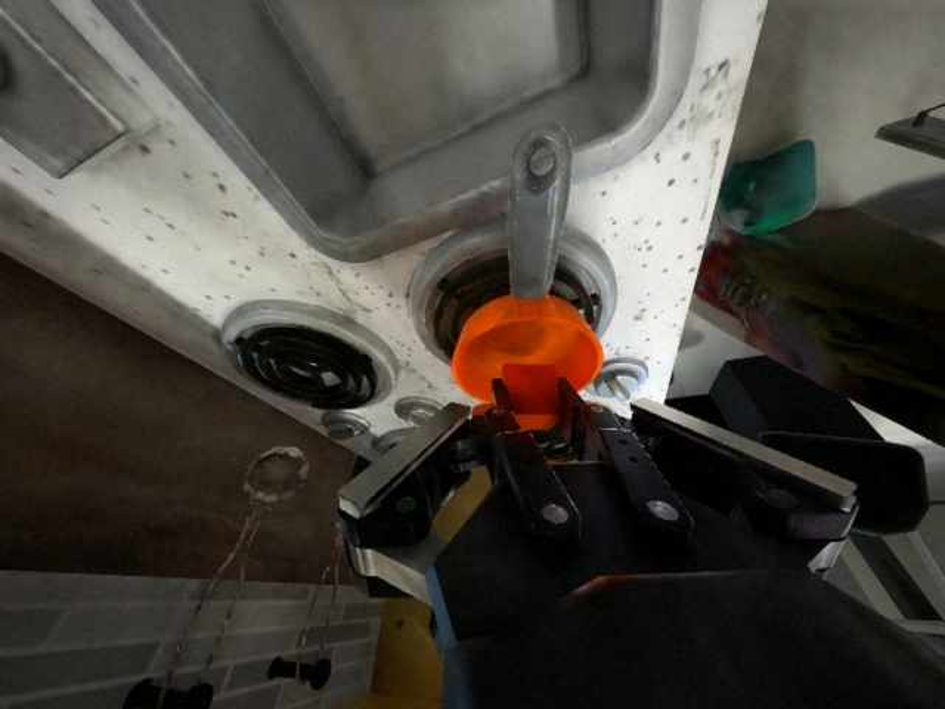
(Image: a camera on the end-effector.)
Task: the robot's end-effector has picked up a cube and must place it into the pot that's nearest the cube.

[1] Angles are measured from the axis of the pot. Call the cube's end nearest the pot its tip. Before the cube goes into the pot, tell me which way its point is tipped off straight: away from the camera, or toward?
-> Toward

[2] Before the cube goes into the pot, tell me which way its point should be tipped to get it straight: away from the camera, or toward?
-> Away
